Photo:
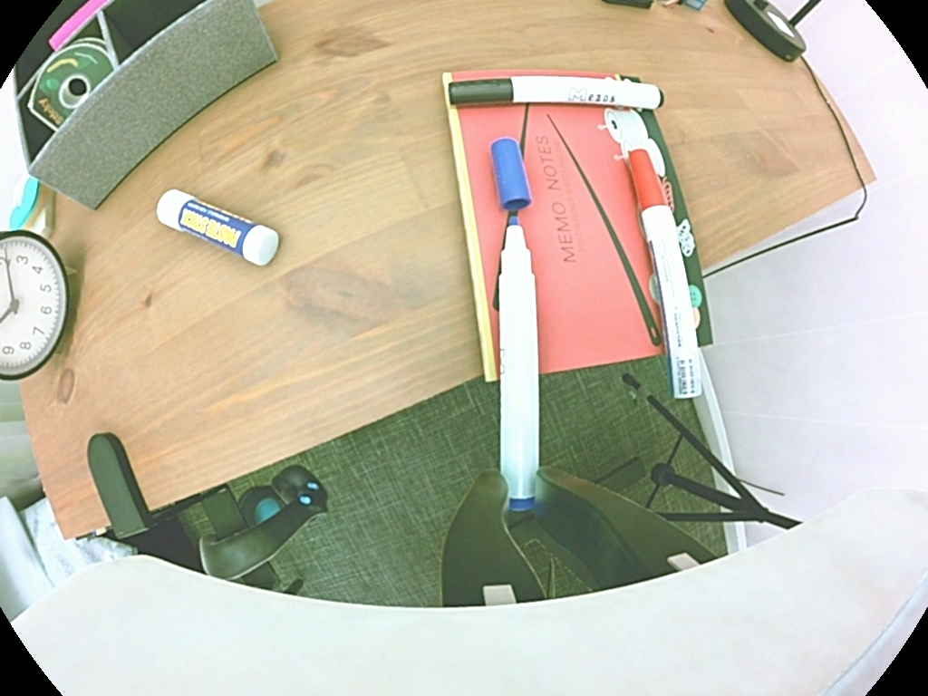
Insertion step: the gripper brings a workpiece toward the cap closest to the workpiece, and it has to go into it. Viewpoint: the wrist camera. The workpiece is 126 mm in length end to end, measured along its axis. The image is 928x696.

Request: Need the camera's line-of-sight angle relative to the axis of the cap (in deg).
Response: 66°

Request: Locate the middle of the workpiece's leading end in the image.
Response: (513, 217)

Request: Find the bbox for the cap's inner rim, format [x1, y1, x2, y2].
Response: [503, 198, 529, 209]

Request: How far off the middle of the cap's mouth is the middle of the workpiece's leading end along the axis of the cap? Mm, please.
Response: 7.4 mm

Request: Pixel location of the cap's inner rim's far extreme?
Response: (517, 209)

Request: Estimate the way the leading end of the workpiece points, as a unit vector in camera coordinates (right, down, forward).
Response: [0.00, -0.99, 0.16]

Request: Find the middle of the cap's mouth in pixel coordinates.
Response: (516, 204)

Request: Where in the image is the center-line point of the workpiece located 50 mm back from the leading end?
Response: (518, 324)

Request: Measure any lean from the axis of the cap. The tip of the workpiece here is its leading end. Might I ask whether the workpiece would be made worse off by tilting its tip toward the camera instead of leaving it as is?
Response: No

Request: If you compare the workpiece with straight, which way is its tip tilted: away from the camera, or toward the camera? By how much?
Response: Away from the camera, 7 degrees

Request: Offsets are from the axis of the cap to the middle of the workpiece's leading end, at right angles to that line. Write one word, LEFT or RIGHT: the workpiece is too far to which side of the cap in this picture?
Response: LEFT

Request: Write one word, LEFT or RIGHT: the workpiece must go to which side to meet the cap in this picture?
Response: RIGHT

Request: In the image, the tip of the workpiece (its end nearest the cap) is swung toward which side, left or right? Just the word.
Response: right

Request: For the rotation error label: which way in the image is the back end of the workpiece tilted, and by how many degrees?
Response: Left, 6°
